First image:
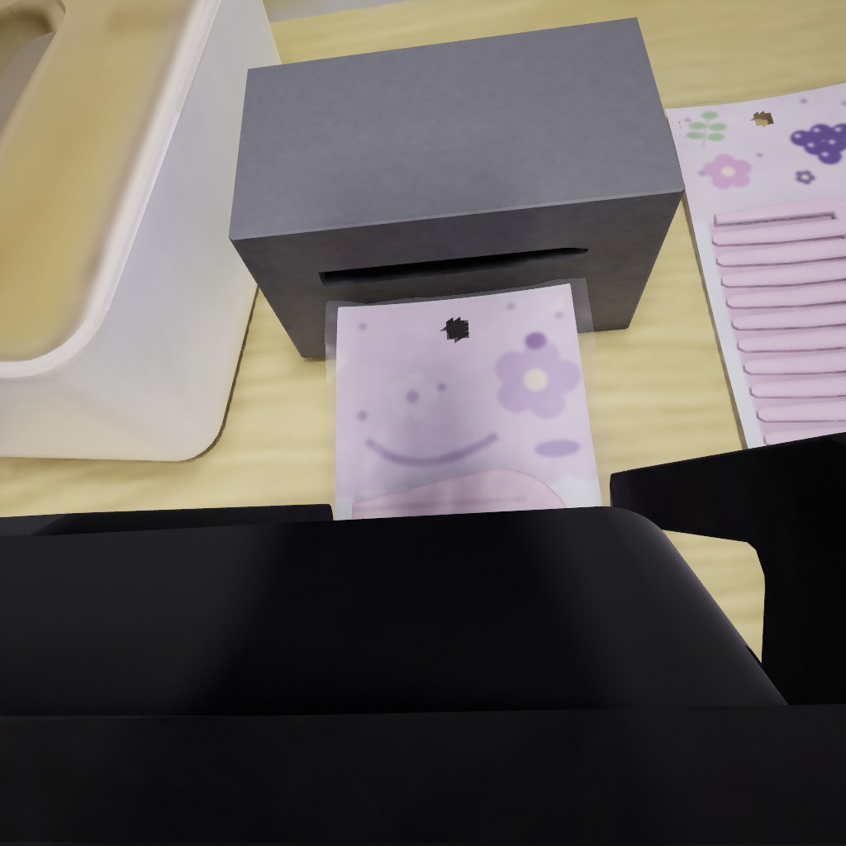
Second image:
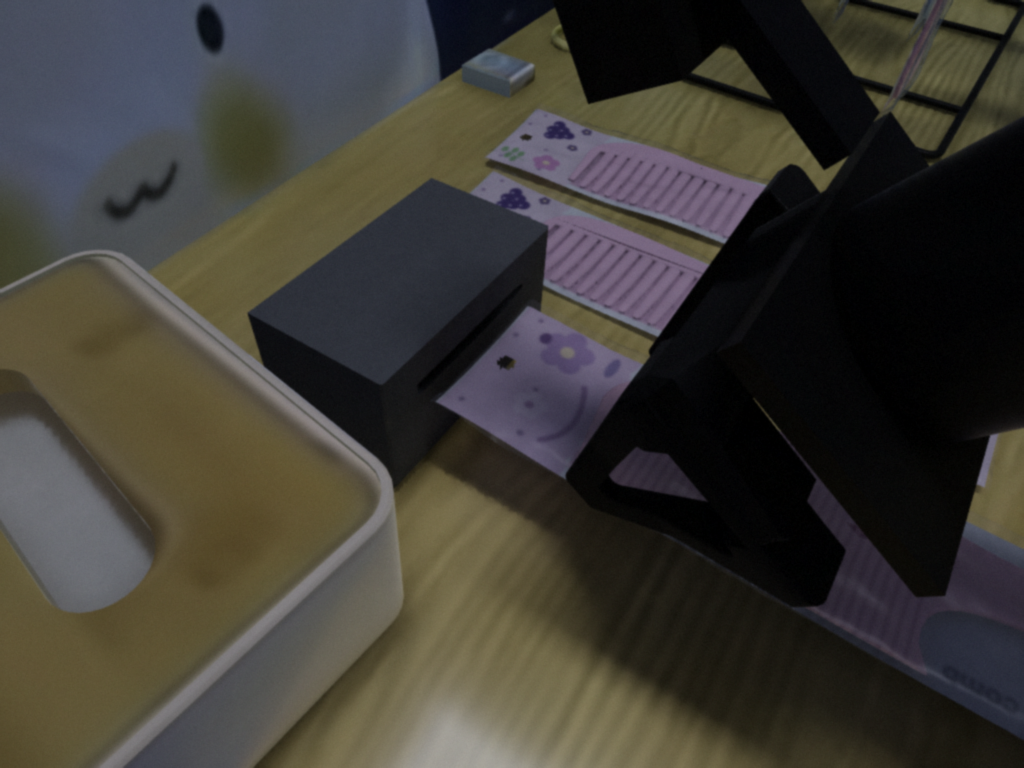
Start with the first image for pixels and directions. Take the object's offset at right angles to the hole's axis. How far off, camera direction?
5 mm too far from the camera.

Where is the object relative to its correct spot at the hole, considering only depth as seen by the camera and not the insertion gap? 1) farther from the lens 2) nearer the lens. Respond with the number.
1

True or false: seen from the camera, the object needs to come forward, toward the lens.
True
